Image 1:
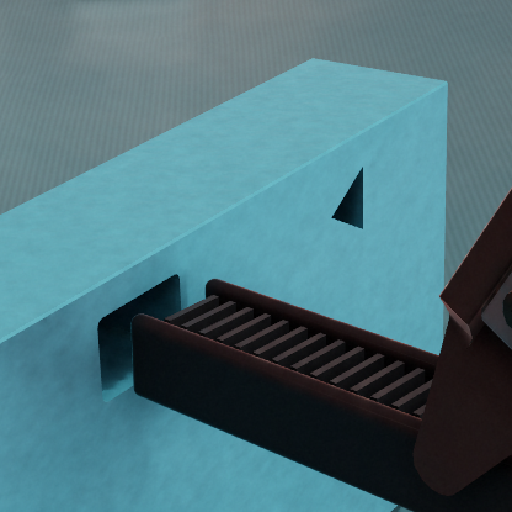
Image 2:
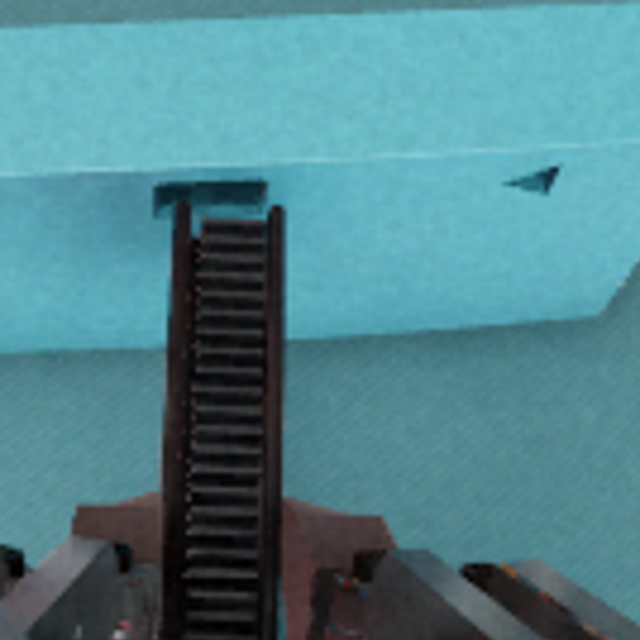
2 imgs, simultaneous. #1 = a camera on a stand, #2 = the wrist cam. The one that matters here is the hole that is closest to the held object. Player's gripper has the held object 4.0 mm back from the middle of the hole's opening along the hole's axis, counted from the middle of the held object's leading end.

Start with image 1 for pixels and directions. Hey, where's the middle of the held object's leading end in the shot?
[172, 334]
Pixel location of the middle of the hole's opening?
[141, 337]
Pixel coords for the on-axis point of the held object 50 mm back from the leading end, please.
[433, 434]
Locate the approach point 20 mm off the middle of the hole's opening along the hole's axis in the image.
[244, 368]
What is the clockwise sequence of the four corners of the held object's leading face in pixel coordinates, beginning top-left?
[126, 315], [214, 273], [215, 351], [130, 396]
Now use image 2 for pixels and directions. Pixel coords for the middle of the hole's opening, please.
[210, 199]
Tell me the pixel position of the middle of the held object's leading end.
[228, 217]
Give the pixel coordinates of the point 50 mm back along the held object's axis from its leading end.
[219, 475]
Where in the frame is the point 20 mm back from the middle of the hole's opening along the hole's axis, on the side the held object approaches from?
[217, 297]
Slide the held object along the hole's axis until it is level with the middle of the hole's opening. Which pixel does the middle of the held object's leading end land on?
[226, 198]
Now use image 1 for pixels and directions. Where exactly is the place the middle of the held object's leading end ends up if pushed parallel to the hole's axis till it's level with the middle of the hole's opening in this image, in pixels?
[153, 328]
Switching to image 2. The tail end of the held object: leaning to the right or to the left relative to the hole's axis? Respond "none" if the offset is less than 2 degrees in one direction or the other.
Left
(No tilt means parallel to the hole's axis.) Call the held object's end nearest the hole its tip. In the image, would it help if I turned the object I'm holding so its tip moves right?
No
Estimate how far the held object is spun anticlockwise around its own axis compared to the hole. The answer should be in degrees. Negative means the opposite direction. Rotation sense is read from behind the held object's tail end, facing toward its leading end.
-1.3
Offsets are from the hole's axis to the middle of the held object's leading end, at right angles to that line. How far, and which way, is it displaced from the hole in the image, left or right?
3 mm right
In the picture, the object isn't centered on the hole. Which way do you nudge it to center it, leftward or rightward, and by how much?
Leftward, 3 mm
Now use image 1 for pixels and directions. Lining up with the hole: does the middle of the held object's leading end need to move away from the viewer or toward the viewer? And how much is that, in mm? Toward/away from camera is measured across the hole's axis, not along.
Toward, 2 mm
